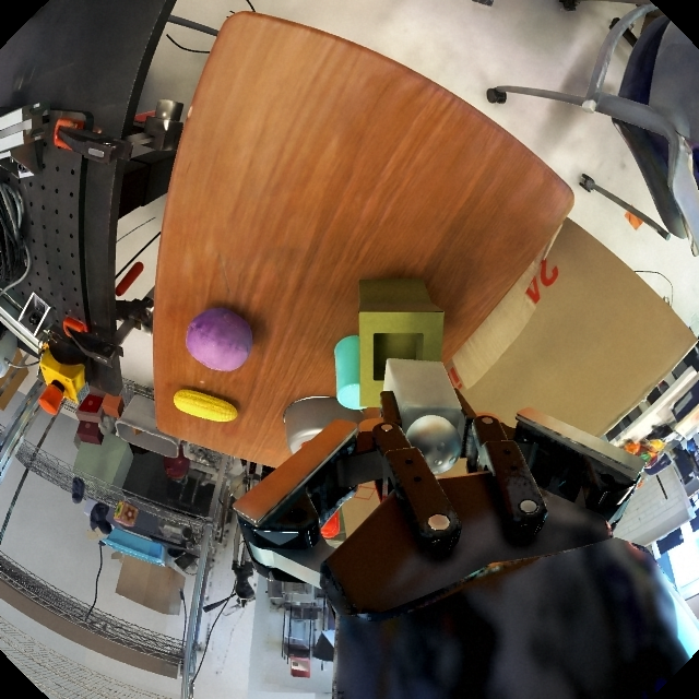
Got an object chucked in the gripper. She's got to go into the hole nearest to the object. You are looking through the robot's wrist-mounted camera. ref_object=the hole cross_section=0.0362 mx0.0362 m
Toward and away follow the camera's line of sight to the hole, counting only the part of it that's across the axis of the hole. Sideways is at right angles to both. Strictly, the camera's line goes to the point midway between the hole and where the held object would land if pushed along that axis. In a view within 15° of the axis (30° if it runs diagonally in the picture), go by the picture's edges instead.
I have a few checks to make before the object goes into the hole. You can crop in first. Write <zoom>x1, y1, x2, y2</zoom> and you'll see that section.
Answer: <zoom>300, 270, 530, 500</zoom>
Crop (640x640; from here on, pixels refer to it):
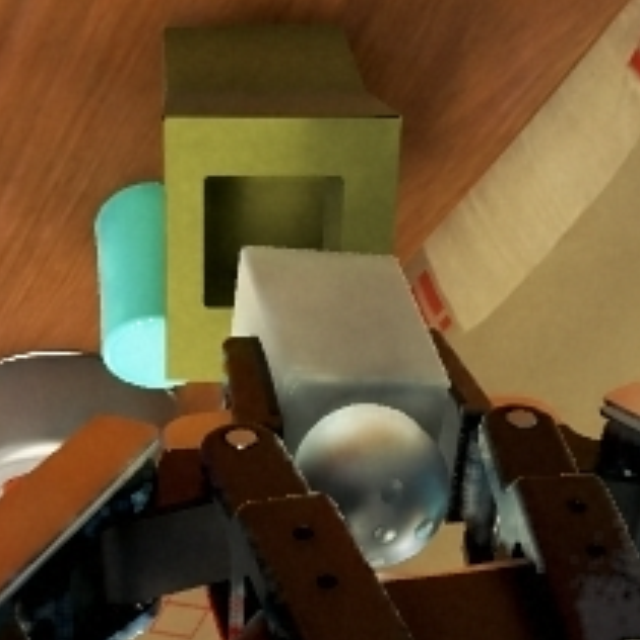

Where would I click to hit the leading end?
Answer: [309, 323]

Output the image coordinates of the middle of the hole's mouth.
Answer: [272, 243]

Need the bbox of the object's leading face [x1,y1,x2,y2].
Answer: [224, 243, 397, 395]

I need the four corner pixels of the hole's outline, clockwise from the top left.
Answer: [203, 175], [344, 175], [337, 306], [202, 308]

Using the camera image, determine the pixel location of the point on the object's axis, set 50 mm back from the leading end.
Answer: [350, 435]

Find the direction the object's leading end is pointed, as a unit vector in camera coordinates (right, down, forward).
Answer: [0.03, -0.29, 0.96]

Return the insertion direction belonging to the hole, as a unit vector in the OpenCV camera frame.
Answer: [0.05, -0.28, 0.96]

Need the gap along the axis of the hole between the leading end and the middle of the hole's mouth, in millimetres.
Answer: 36 mm

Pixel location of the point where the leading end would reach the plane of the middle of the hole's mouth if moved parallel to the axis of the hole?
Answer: [291, 270]

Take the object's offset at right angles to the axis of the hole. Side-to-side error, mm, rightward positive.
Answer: 2 mm

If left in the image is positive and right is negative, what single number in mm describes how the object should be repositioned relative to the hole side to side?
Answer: +2 mm

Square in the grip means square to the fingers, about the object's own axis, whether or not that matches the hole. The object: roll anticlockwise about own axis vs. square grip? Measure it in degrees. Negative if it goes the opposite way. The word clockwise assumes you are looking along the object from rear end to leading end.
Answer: -6

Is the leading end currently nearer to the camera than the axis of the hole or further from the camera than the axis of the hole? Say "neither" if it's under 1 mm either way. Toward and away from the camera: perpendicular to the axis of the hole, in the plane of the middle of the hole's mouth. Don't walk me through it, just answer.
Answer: further

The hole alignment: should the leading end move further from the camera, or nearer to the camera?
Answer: nearer

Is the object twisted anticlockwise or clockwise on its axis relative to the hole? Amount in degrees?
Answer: clockwise, 5°

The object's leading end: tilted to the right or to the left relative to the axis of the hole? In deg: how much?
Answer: left, 1°

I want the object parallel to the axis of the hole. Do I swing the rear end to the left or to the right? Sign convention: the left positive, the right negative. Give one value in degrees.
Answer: 1
